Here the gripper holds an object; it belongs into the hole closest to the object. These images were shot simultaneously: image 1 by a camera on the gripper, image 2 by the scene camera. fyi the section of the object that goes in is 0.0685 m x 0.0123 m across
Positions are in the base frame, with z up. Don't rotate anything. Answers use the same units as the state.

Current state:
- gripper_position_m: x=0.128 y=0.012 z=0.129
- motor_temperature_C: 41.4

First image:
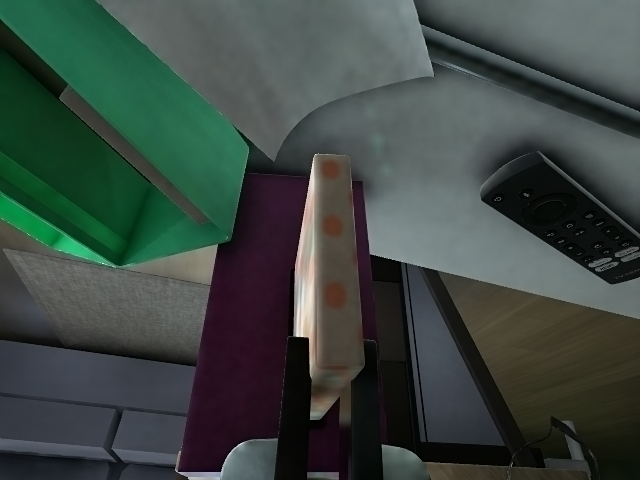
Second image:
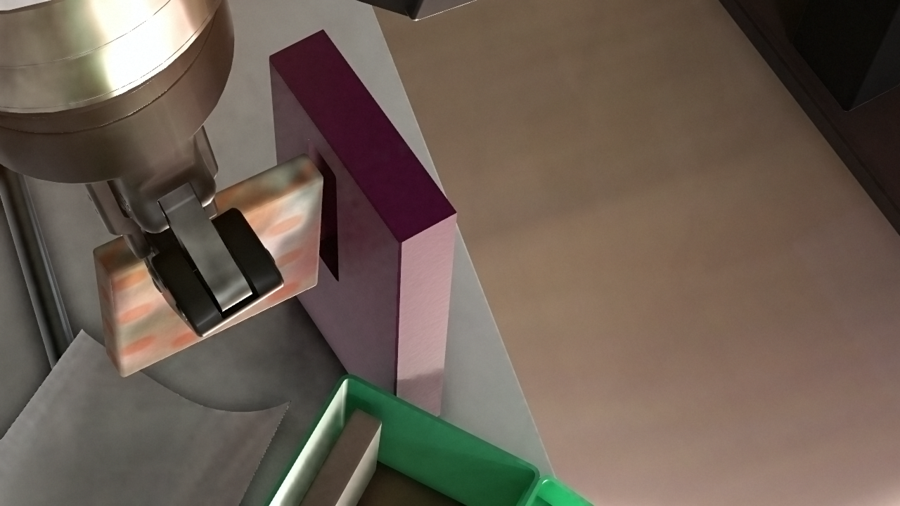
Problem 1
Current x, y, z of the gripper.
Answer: x=0.128 y=0.012 z=0.129
